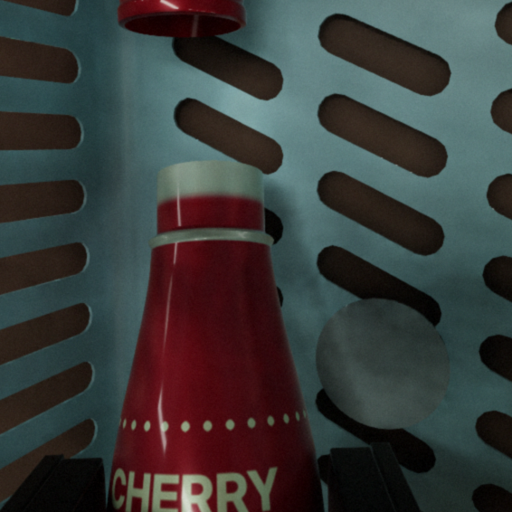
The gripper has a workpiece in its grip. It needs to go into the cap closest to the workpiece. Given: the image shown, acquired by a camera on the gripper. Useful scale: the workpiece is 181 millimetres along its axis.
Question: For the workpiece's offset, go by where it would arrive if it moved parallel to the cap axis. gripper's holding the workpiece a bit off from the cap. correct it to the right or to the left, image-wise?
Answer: to the left
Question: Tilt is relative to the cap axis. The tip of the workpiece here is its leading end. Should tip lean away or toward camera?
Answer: toward
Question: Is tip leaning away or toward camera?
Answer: away
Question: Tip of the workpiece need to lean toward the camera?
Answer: Yes
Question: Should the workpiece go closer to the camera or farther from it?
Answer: Closer
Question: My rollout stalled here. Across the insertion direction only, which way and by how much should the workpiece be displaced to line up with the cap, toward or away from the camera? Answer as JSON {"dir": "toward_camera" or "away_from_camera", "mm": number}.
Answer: {"dir": "toward_camera", "mm": 4.1}
